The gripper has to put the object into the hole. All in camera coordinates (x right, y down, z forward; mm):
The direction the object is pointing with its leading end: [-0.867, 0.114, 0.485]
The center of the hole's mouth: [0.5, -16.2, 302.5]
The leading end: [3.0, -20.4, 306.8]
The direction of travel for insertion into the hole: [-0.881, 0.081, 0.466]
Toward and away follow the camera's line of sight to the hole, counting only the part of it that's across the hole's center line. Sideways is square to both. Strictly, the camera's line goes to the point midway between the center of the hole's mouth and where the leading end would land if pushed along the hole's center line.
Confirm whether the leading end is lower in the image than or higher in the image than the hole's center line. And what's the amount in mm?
4 mm higher

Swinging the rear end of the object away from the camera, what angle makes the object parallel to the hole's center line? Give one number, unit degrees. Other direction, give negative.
1

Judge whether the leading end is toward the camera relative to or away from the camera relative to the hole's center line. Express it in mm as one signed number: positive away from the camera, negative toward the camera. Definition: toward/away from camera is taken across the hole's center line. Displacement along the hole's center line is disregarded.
5

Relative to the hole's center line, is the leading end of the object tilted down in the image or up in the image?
Down
